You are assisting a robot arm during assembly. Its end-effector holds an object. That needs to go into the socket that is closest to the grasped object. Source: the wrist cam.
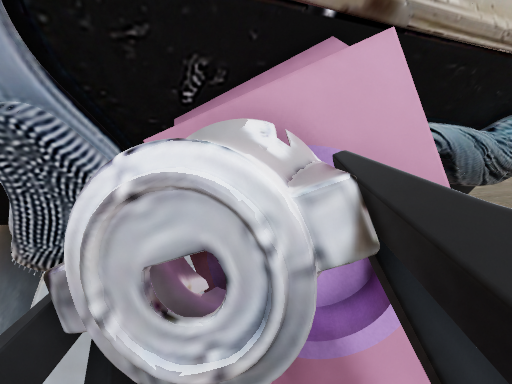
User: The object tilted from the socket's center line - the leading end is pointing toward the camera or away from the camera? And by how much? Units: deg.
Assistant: 1° toward

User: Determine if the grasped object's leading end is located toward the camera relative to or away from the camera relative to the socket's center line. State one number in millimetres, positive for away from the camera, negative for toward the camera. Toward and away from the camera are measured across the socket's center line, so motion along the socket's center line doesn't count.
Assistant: -12.0

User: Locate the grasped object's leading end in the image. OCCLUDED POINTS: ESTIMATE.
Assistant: (245, 211)

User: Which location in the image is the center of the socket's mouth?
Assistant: (308, 256)

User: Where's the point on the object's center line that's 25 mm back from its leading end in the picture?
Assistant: (226, 229)

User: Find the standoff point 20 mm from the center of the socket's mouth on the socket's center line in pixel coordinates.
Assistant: (310, 279)

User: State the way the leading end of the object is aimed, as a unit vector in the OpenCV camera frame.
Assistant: [0.16, -0.12, 0.98]

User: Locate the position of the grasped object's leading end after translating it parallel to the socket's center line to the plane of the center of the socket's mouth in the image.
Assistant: (249, 208)
